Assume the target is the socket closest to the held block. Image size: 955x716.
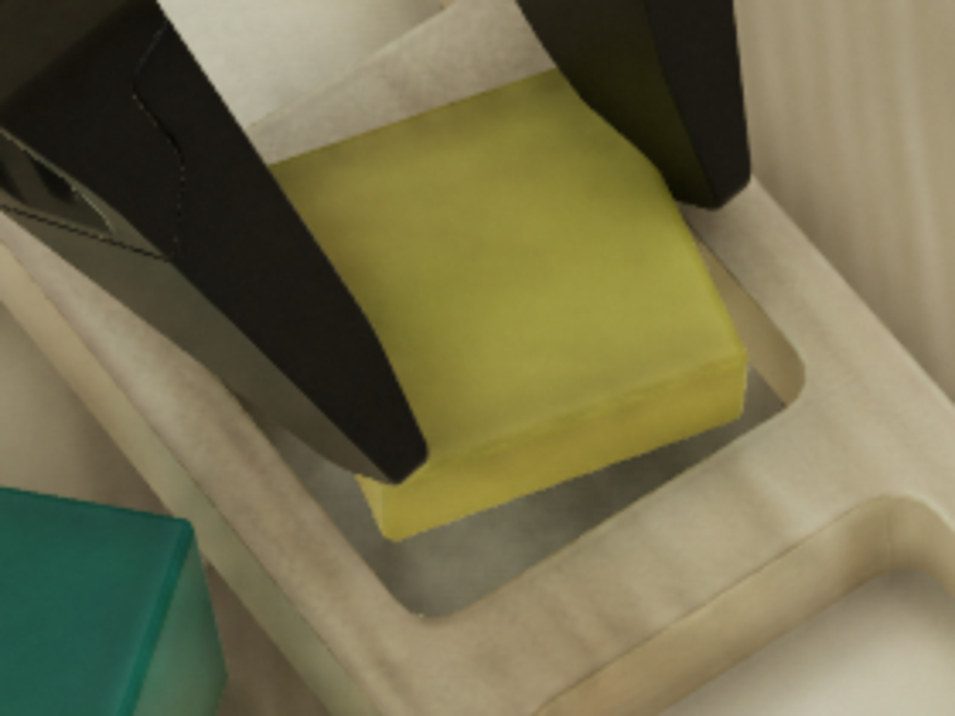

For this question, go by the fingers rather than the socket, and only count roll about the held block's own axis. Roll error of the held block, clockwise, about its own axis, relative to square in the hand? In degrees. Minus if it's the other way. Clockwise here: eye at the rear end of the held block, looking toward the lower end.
22
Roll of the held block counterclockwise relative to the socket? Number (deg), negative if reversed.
-12
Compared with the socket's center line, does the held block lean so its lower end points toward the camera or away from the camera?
Away
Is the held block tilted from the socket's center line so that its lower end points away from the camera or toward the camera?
Away
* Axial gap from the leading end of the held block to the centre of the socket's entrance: 4 mm
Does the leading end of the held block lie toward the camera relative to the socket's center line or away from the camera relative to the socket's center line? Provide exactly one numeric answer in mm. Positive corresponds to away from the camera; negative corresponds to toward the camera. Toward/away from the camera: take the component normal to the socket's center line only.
-1
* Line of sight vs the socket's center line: 34°
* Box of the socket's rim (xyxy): [161, 71, 826, 634]
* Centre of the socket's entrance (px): [492, 346]
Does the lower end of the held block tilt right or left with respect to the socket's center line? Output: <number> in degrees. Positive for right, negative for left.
-6
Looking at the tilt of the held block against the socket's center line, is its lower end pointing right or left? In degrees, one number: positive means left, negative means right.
6
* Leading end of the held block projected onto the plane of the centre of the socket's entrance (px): [498, 350]
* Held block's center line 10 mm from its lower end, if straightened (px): [482, 259]
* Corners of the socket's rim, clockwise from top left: [161, 309], [558, 71], [826, 383], [423, 634]
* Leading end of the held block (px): [494, 327]
